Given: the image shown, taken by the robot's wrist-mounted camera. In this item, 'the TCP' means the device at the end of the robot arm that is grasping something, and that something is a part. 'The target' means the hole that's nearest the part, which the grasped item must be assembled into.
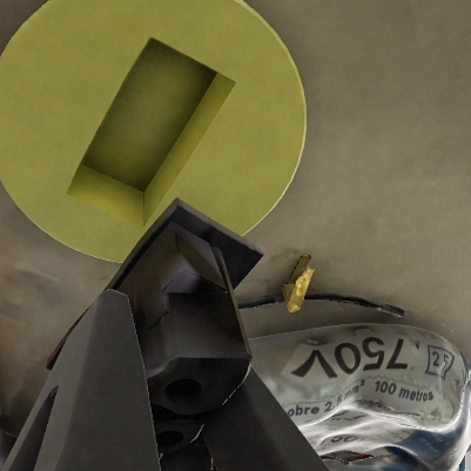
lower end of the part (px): [147, 309]
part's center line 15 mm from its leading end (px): [157, 371]
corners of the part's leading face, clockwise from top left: [173, 194], [262, 247], [127, 392], [44, 358]
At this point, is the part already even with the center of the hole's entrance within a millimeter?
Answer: no
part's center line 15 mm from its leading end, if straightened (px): [146, 380]
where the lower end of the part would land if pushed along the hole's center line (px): [148, 192]
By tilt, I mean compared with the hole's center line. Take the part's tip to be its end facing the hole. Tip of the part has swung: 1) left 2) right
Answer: 1
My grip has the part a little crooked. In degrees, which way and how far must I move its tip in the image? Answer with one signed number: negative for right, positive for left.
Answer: -6°
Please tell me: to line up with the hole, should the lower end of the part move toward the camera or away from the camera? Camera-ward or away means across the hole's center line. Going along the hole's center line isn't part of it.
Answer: toward
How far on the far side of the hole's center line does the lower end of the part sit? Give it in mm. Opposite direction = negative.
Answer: 14
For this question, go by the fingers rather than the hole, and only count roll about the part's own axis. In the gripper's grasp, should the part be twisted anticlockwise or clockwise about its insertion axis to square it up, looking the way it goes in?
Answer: Anticlockwise
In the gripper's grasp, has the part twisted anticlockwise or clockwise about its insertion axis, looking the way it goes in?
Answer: Clockwise
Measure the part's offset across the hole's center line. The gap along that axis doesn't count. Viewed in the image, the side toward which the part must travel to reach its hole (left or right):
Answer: Left
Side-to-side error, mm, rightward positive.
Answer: 1 mm
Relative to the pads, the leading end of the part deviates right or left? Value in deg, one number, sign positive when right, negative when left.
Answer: -1
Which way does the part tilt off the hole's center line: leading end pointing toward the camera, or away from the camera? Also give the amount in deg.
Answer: 8° away
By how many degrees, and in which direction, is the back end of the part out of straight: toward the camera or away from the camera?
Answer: 8°, toward the camera
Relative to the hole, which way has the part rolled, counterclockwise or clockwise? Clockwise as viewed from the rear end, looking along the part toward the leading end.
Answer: clockwise
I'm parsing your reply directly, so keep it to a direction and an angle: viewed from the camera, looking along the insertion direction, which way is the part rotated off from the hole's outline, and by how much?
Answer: clockwise 7°
